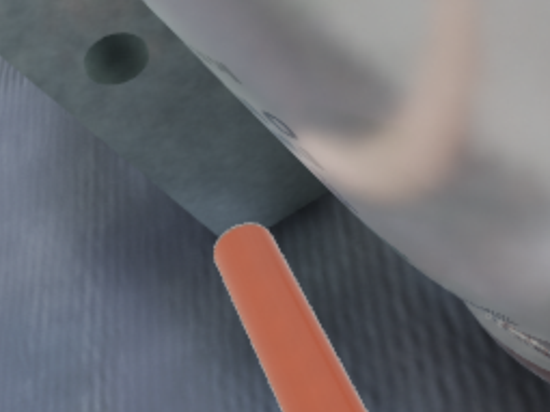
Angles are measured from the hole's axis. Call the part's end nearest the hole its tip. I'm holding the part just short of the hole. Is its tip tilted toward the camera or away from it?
Away from the camera.
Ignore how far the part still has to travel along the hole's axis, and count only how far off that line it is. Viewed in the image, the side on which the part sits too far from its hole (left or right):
Right
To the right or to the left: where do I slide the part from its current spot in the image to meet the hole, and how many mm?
To the left, 7.0 mm
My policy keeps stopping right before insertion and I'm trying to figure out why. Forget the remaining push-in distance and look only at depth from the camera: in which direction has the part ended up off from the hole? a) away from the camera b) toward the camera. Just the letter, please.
a
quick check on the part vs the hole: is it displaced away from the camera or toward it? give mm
away from the camera, 6.3 mm
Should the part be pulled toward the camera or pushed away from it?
pulled
